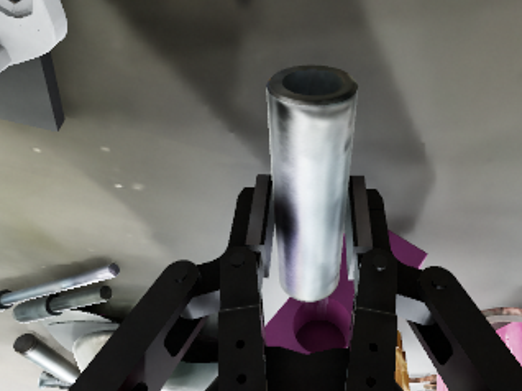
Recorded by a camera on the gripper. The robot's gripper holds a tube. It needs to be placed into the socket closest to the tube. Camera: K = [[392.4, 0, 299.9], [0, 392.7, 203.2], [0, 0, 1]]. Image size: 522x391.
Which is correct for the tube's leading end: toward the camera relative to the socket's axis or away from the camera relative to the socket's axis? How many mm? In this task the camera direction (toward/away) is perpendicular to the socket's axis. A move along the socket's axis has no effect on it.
Away, 11.2 mm

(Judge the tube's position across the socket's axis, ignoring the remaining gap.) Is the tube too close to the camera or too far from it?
Too far

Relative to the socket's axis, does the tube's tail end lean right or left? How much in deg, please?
Left, 1.3°

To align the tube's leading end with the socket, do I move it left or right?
Right

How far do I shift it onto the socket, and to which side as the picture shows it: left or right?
9.3 mm to the right

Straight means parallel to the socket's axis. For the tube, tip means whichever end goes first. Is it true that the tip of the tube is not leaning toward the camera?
No
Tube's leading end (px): [308, 277]
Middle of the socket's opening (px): [322, 325]
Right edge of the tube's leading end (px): [338, 279]
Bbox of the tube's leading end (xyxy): [278, 254, 338, 302]
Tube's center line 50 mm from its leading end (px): [309, 201]
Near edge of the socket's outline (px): [320, 355]
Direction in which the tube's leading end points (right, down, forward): [0.00, 0.75, 0.66]
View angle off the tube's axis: 38.4°
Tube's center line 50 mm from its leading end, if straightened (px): [310, 221]
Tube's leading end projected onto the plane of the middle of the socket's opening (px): [307, 304]
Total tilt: 12.4°
